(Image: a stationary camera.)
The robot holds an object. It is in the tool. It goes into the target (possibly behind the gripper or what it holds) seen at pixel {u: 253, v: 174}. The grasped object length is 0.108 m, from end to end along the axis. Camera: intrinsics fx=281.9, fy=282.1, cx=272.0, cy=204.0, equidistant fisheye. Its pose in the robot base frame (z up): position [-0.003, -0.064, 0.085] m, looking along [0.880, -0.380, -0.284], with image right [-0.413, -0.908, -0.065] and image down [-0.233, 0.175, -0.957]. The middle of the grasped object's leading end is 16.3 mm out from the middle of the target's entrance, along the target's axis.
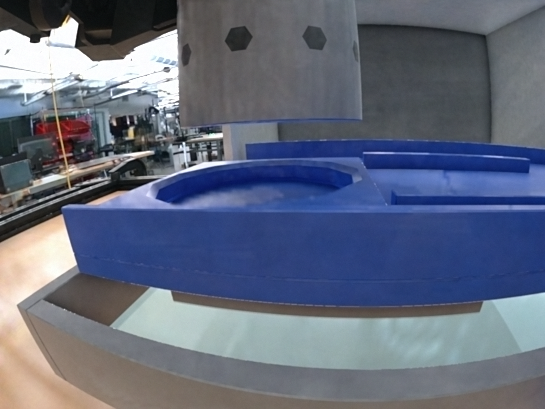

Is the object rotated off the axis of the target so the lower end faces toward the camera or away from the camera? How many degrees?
toward, 0.2 degrees
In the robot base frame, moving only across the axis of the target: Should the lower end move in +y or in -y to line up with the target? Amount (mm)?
+y, 8.1 mm
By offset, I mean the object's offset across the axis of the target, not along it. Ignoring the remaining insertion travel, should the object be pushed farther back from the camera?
No.
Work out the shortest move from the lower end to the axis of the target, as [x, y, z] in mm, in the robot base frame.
[-1.6, 8.1, 0.0]
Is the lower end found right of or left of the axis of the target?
right
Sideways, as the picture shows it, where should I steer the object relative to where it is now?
Further left
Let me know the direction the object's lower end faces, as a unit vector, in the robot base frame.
[0.00, 0.02, -1.00]
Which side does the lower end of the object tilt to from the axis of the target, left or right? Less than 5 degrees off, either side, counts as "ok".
ok
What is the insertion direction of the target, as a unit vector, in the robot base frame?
[0.00, 0.00, -1.00]
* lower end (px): (271, 122)
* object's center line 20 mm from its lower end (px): (268, 62)
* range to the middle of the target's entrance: 9.0 cm
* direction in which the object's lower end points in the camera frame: [0.04, 0.96, 0.28]
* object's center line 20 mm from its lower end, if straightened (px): (267, 62)
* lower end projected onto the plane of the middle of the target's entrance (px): (274, 171)
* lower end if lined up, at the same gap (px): (249, 123)
